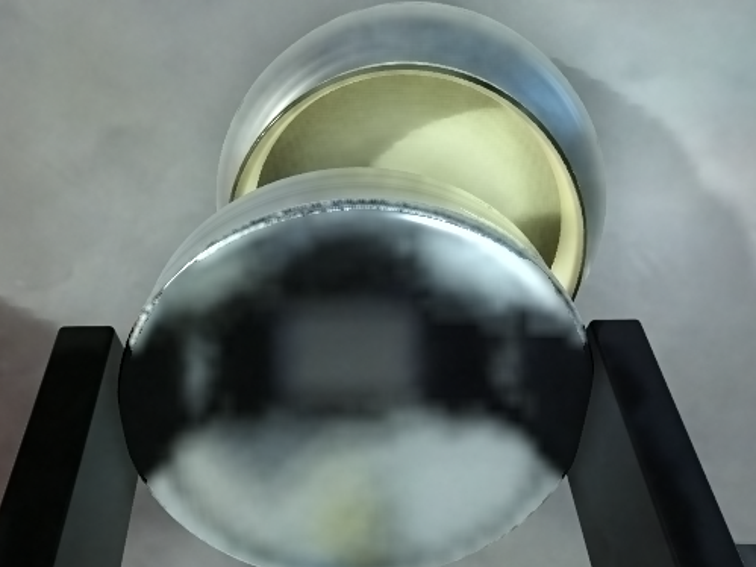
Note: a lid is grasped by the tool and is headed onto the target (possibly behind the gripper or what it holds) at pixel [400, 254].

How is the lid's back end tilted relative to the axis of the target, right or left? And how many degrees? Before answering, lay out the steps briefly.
Leading end at (356, 369)
10 mm back along its center line: (359, 412)
If it were straight, that would be at (348, 406)
The difference has a component of 11.4 px right
At about 7.29 px/mm, that's 11.4 / 7.29 = 1.6 mm
Its back end leans asin(1.6 / 10) = 9° that way, so its leading end points left
Answer: 9° right
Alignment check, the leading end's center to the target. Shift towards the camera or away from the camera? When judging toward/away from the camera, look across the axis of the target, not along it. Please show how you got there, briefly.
Leading end at (356, 369), target at (400, 254)
Gap along the axis ≈ 12.6 mm
Pushed straight on, it lands at (364, 331)
Its miss has a component of 82.6 px away from the camera
Scale that way ≈ 5.46 px/mm
Offset = 82.6 / 5.46 = 15.1 mm
Answer: towards
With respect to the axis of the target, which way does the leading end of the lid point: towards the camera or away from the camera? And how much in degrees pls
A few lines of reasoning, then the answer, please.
Leading end at (356, 369)
10 mm back along its center line: (359, 412)
If it were straight, that would be at (348, 406)
The difference has a component of 4.3 px away from the camera
At about 6.17 px/mm, that's 4.3 / 6.17 = 0.7 mm
Its back end leans asin(0.7 / 10) = 4° that way, so its leading end points towards the camera
Answer: 4° towards
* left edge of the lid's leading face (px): (142, 351)
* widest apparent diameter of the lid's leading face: 422 px
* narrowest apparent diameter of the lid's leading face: 350 px
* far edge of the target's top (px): (373, 406)
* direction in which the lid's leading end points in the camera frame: [-0.04, -0.43, 0.90]
